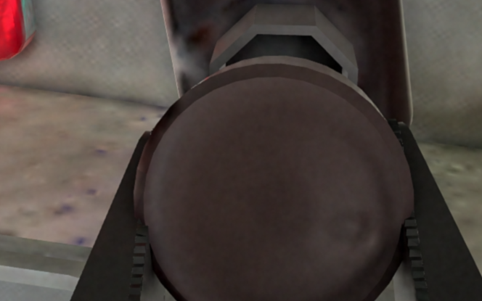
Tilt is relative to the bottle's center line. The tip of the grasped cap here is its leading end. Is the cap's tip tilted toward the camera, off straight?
No.

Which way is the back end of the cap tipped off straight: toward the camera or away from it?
The back end is tipped toward the camera.
